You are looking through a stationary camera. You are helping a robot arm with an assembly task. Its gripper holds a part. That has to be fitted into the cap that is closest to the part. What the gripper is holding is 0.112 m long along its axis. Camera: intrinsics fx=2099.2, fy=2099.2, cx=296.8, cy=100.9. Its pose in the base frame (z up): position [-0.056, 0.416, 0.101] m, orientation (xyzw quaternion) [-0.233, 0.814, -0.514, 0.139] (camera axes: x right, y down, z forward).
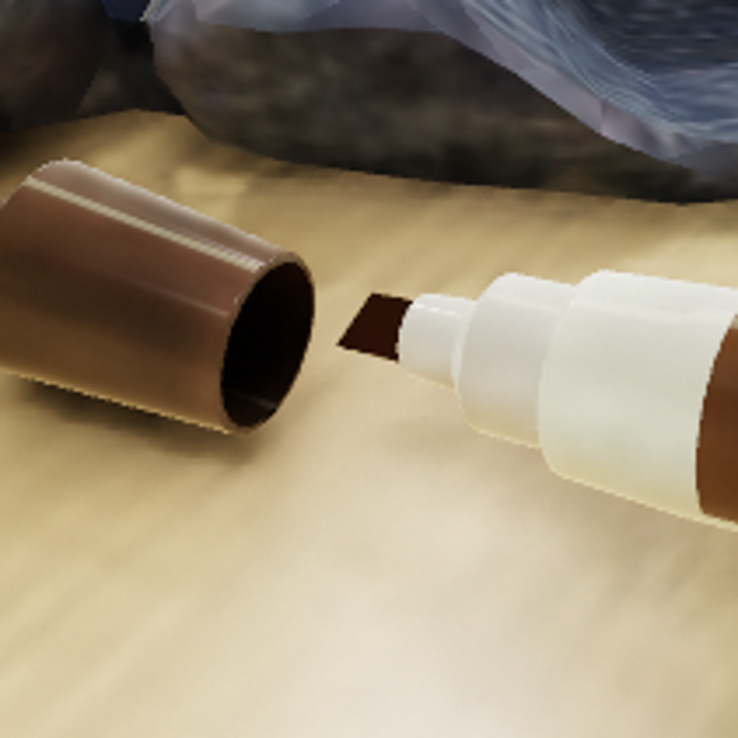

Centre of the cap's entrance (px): (268, 344)
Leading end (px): (344, 324)
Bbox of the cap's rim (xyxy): [221, 261, 312, 427]
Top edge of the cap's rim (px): (296, 262)
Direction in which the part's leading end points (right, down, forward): [-0.85, -0.15, 0.51]
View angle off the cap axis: 64°
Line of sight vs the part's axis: 62°
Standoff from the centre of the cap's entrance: 6 mm
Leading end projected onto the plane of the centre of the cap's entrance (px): (284, 303)
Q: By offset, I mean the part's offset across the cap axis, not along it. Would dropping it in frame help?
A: Yes
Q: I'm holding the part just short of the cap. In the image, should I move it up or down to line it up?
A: down
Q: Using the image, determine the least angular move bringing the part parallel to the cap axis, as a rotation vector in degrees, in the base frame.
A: [0, -6, 0]
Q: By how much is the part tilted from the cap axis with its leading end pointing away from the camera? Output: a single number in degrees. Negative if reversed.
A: 4
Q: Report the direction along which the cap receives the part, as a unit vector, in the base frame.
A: [1.00, 0.00, 0.00]
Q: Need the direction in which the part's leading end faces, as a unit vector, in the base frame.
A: [1.00, -0.01, -0.10]
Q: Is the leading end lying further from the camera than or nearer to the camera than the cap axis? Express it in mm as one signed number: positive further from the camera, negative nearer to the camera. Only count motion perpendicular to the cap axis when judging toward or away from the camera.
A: 0
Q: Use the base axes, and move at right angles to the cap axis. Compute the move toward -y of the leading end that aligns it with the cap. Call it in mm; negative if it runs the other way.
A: -2
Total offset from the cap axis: 4 mm
